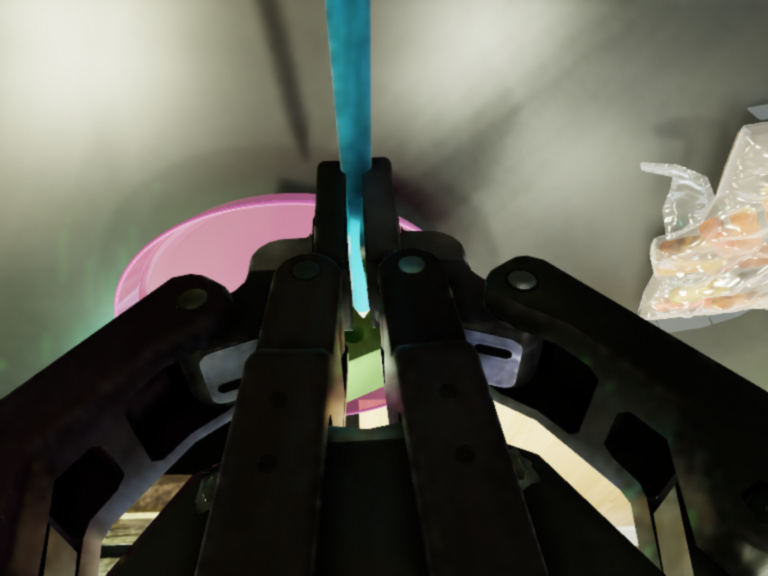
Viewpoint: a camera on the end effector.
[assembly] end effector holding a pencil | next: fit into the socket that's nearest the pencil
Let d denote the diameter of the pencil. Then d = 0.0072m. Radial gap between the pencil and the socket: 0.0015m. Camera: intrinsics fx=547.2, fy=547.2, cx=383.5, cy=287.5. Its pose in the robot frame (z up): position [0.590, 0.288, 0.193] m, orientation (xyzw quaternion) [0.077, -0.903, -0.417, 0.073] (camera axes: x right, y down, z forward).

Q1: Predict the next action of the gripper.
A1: Tilt the pencil's tail end 5.3° to the right and 18.4° away from the viewer, pivoting on its leading end. Move the pencil 3.0 mm to the left and 2.1 mm away from the viewer. Then push it straight in.

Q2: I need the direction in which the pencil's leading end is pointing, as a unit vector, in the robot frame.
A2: [-0.19, 0.94, -0.29]

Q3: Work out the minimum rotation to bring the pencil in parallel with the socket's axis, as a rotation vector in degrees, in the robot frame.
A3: [17, 1, -9]

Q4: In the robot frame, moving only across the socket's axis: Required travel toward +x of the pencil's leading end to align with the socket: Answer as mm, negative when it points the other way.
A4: 2.5

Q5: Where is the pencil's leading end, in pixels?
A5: (363, 316)

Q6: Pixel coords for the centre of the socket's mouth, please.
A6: (352, 333)

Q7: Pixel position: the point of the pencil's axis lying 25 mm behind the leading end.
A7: (362, 292)

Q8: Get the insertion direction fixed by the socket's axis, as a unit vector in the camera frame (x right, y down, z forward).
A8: [-0.16, 0.64, 0.75]

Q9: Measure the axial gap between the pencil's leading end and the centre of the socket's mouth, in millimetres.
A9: 15.2 mm

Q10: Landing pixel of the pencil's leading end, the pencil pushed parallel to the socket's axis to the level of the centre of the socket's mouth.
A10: (358, 338)

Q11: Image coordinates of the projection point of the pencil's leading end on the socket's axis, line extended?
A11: (356, 311)

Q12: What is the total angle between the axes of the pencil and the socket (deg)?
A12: 19.2°
